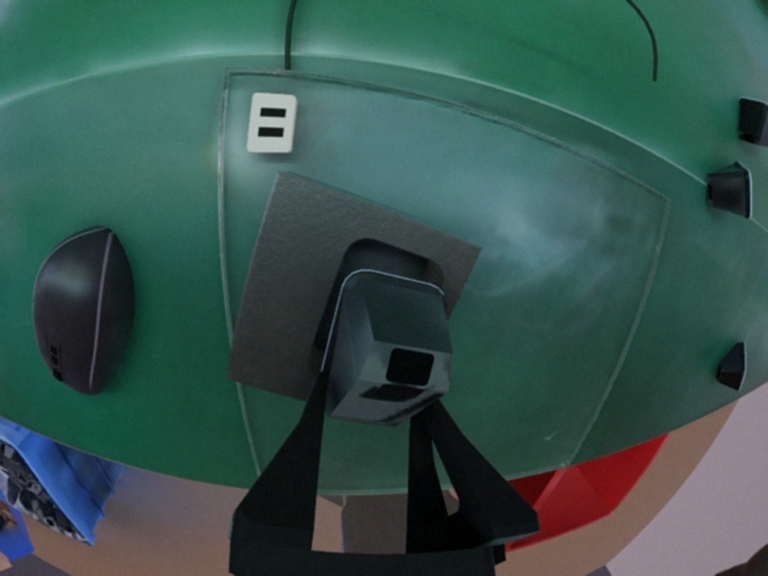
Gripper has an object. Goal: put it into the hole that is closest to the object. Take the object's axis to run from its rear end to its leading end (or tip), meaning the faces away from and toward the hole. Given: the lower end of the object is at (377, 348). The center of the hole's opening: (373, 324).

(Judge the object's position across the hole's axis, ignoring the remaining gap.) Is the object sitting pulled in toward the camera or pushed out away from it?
Pushed out away from the camera, 10.5 mm.
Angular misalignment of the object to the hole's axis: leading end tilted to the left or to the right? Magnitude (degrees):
Right, 1°
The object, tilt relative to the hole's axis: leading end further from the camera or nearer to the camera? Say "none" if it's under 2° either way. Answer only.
none
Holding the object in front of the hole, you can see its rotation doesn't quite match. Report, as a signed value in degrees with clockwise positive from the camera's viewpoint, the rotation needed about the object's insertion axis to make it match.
+6 degrees
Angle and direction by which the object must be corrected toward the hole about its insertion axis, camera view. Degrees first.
6° clockwise
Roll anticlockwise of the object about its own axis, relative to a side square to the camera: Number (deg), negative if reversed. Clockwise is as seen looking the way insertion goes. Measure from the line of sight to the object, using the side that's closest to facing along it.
-25
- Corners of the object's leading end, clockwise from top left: (347, 263), (450, 287), (400, 411), (314, 399)
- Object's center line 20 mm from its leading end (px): (383, 375)
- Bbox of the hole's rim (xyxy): [302, 231, 451, 395]
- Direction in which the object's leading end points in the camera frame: [-0.12, -0.37, 0.92]
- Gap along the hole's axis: 3.8 mm
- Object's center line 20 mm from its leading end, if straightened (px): (383, 374)
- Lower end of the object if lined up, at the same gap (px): (374, 327)
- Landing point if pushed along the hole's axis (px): (376, 344)
